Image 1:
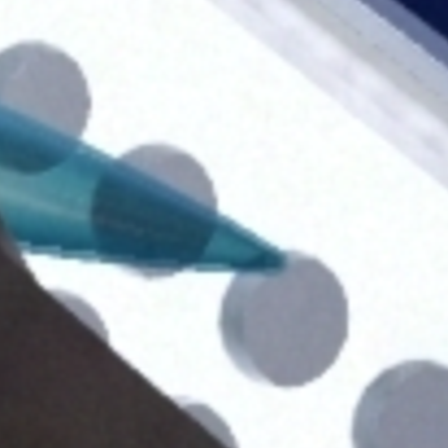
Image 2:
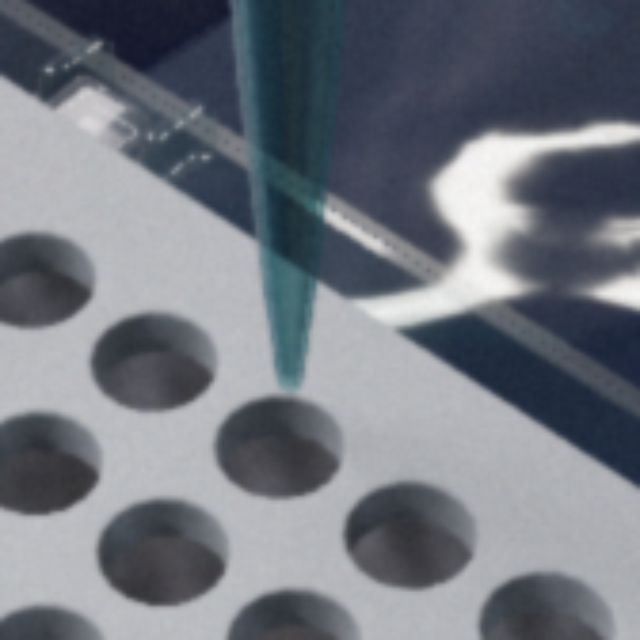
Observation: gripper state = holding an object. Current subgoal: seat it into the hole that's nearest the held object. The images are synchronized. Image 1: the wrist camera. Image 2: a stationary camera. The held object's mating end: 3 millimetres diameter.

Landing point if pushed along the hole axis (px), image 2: (290, 407)
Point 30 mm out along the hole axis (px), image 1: (65, 262)
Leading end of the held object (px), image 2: (290, 383)
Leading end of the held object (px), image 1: (276, 261)
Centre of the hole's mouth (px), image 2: (281, 446)
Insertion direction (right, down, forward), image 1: [0.37, 0.14, 0.92]
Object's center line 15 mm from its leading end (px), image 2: (289, 217)
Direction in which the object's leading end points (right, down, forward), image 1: [0.37, 0.13, 0.92]
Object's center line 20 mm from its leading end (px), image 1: (137, 220)
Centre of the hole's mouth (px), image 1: (284, 320)
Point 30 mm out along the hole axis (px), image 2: (275, 97)
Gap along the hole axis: 2 mm
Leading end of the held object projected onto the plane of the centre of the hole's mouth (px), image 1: (291, 266)

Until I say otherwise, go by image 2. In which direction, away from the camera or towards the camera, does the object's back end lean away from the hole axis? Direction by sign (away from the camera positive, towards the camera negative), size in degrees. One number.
0

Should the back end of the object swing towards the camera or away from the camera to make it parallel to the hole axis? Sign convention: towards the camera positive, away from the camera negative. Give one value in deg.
0

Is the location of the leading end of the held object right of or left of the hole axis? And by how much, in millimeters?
1 mm right
